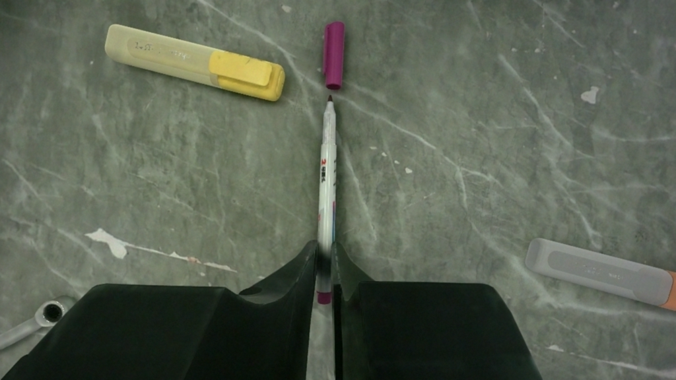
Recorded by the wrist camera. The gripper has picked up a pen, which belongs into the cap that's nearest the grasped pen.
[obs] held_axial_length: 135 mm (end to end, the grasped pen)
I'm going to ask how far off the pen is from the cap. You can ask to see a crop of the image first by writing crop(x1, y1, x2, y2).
crop(290, 40, 390, 140)
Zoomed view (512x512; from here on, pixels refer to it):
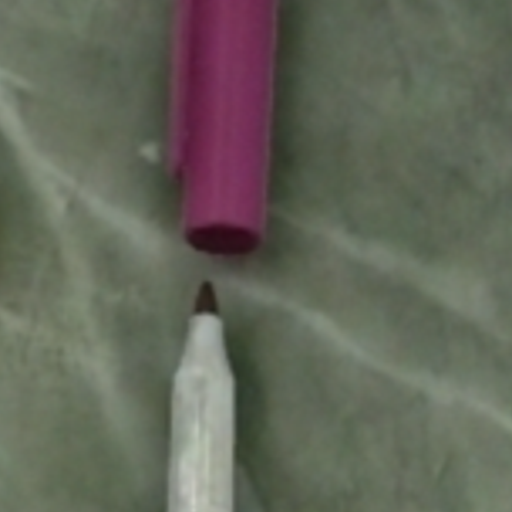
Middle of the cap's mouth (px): (223, 240)
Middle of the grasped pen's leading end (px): (206, 281)
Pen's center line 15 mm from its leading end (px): (203, 390)
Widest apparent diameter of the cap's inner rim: 69 px
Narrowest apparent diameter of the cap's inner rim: 30 px
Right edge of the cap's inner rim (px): (257, 242)
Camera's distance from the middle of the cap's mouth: 17.0 cm
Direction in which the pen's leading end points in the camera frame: [0.02, -1.00, 0.09]
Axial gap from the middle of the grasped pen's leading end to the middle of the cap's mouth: 6.3 mm
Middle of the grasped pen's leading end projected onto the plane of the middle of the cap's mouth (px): (208, 233)
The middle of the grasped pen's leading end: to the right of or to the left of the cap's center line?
Left
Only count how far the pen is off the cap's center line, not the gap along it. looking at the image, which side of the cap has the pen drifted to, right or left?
left
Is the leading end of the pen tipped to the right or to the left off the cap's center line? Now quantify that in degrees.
Left, 0.8°
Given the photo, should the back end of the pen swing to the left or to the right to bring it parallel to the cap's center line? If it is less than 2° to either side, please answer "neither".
neither
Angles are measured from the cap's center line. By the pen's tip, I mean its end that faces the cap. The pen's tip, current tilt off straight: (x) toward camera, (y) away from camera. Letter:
y
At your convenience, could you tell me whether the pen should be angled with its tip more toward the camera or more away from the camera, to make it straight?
Toward
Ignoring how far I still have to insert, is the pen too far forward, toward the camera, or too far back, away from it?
It's too far forward.
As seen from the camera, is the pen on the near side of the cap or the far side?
near
